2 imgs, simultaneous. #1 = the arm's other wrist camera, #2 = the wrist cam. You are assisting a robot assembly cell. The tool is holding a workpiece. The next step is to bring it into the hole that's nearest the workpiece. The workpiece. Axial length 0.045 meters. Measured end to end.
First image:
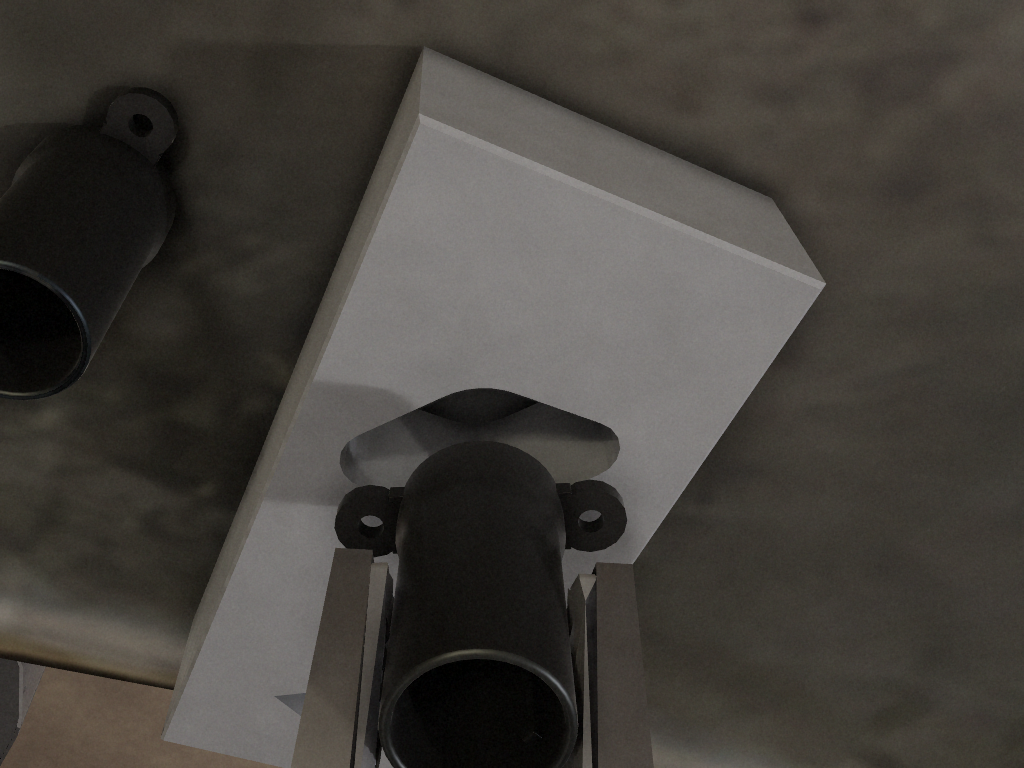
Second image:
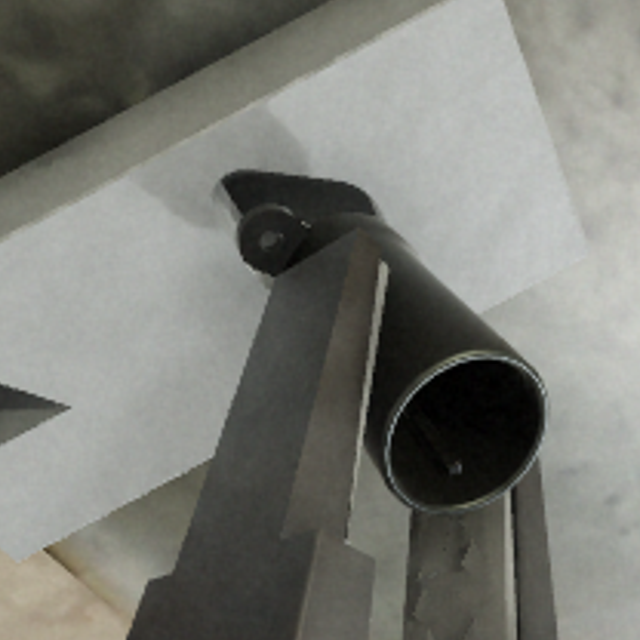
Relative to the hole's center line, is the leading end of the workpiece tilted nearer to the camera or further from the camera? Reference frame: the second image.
further
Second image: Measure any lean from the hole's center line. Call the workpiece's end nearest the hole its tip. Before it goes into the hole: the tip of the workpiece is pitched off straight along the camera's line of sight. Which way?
Away from the lens
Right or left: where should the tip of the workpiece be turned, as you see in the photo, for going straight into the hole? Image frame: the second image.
right
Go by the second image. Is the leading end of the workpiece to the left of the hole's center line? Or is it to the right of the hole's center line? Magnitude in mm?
right, 1.7 mm
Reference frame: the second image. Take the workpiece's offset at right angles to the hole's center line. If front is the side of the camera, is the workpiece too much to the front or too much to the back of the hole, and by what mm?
Too much to the front, 1.3 mm.
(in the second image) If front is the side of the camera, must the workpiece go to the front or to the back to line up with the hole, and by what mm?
To the back, 1.3 mm.
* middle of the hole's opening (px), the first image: (480, 455)
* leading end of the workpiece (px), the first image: (481, 513)
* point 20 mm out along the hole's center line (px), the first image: (483, 540)
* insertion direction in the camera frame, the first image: [-0.05, -0.55, 0.83]
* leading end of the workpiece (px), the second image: (343, 280)
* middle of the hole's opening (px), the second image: (317, 242)
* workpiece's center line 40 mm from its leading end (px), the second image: (449, 412)
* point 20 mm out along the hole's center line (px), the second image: (341, 302)
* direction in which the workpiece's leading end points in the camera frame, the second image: [-0.31, -0.28, 0.91]
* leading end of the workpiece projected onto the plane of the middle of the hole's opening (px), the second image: (323, 233)
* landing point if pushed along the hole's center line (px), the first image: (478, 445)
